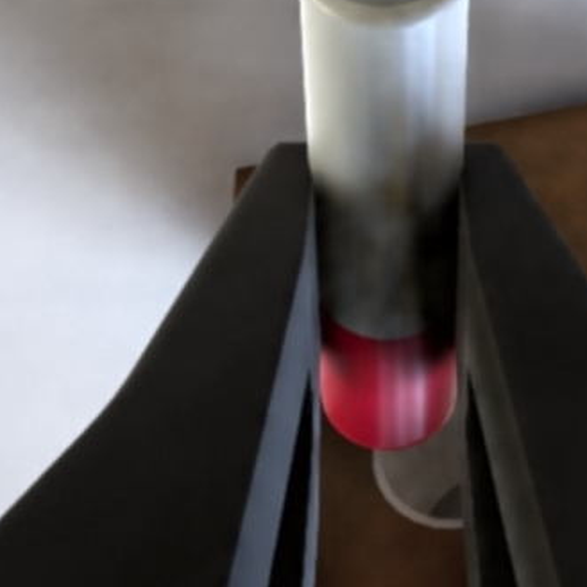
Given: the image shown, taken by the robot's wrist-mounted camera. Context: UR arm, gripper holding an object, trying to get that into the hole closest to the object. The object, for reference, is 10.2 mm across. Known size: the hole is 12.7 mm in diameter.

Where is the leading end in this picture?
(388, 401)
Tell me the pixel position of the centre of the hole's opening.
(459, 444)
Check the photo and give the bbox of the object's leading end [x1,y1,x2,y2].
[323, 345, 453, 461]
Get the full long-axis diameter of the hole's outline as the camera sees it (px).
162 px
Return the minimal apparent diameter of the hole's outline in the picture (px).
138 px
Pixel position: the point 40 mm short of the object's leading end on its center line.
(384, 11)
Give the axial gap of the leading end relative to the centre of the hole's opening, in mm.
6.5 mm
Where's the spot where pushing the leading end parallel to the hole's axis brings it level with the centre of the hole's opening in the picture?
(407, 453)
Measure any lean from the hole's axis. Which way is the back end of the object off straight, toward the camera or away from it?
Toward the camera, by 7°.
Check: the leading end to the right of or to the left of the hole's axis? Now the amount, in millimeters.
Left, 4.1 mm
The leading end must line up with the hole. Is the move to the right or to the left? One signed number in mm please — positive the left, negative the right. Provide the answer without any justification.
-4.1
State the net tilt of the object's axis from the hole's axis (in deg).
14°
